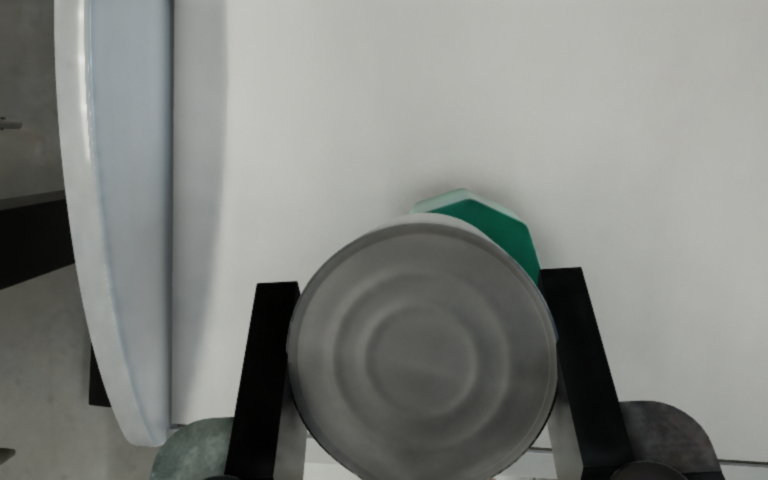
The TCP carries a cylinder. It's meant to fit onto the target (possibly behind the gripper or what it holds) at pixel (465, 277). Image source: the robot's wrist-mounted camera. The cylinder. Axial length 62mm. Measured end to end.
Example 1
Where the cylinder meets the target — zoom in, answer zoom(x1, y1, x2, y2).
zoom(150, 50, 580, 480)
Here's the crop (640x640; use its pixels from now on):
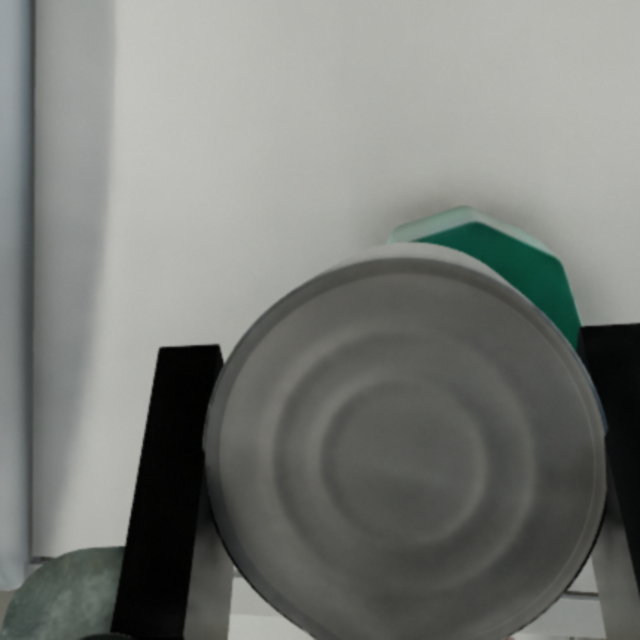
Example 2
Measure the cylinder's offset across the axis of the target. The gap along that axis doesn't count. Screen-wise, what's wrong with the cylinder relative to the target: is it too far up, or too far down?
It's too far down on the screen.
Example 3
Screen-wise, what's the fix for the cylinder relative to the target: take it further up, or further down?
Take it further up on the screen.
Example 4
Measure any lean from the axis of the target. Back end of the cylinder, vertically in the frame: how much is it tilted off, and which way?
4°, up
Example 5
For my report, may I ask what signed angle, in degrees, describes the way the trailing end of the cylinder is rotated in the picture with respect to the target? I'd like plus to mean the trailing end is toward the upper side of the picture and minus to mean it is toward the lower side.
+4°
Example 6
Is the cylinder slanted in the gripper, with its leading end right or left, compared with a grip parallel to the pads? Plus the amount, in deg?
right, 1°
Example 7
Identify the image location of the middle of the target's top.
(469, 338)
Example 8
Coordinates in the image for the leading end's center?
(410, 374)
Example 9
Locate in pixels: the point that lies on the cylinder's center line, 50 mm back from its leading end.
(405, 440)
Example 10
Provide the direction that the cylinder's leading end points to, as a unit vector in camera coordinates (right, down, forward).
[0.07, -0.07, 1.00]
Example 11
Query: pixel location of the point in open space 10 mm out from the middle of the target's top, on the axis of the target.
(472, 350)
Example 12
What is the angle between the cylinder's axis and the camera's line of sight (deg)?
9°
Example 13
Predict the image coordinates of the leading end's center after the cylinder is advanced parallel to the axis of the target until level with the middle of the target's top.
(410, 355)
